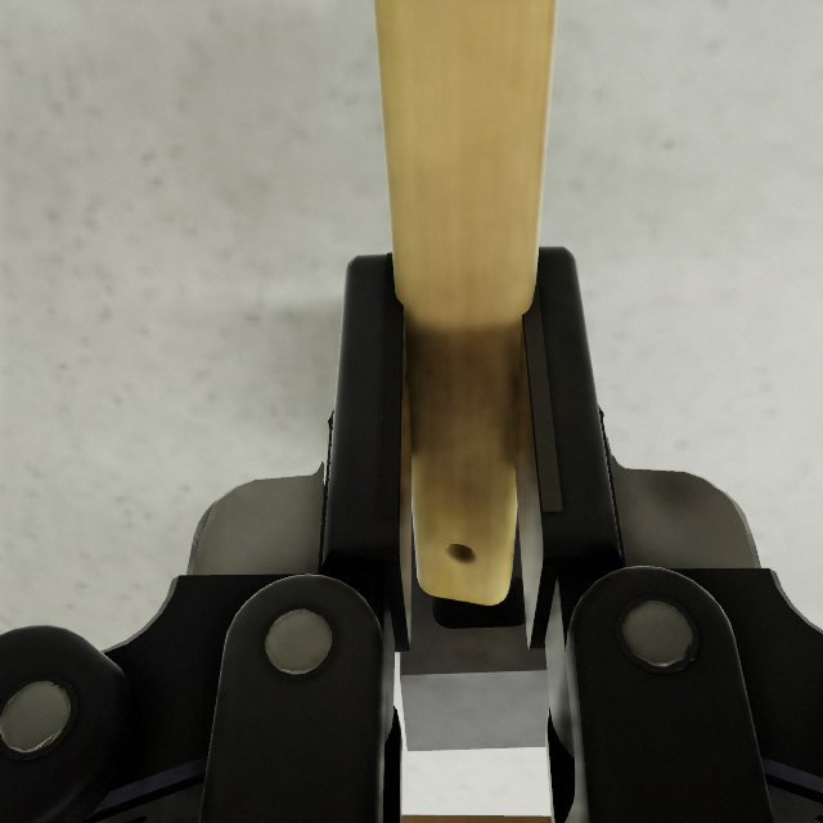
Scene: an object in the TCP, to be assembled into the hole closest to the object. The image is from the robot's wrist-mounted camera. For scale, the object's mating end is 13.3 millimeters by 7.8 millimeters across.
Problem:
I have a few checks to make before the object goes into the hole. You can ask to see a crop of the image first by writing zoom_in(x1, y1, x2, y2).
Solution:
zoom_in(310, 320, 650, 660)
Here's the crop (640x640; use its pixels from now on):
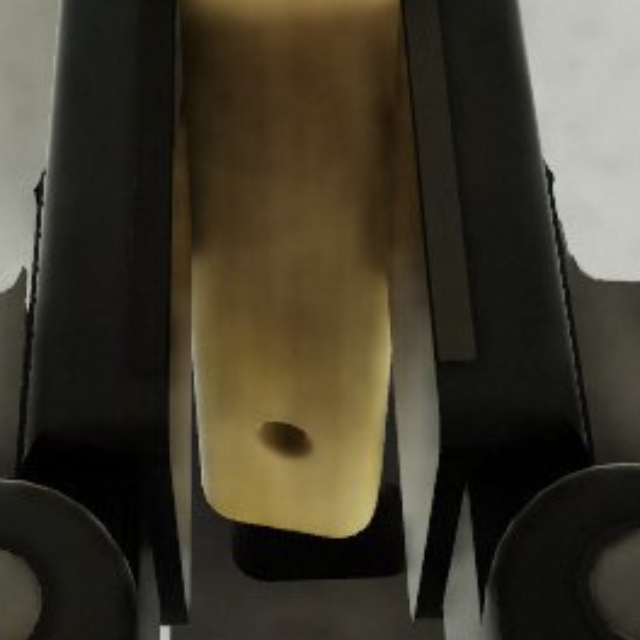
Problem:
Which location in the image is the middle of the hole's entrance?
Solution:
(322, 529)
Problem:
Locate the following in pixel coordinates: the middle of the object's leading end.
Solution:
(291, 498)
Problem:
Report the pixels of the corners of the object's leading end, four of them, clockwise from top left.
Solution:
(224, 447), (377, 472), (363, 553), (203, 525)
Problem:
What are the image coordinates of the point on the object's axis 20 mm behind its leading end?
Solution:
(292, 332)
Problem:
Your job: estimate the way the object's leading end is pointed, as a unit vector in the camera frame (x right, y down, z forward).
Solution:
[0.04, 0.71, 0.70]
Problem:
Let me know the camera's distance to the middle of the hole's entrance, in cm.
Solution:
13.0 cm
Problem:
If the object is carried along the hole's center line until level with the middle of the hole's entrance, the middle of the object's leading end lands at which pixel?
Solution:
(291, 532)
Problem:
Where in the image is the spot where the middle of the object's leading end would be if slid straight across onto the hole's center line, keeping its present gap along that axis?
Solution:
(323, 495)
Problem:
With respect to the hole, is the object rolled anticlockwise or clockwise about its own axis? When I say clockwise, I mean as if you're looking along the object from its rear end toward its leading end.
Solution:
Clockwise
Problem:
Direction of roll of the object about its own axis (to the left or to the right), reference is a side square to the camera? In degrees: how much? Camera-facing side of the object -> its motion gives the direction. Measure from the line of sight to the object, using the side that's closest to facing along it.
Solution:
10 degrees left
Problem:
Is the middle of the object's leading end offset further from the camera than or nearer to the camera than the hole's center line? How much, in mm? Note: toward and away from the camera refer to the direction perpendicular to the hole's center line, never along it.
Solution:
0.4 mm nearer
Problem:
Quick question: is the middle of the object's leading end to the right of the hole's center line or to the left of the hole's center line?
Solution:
Left
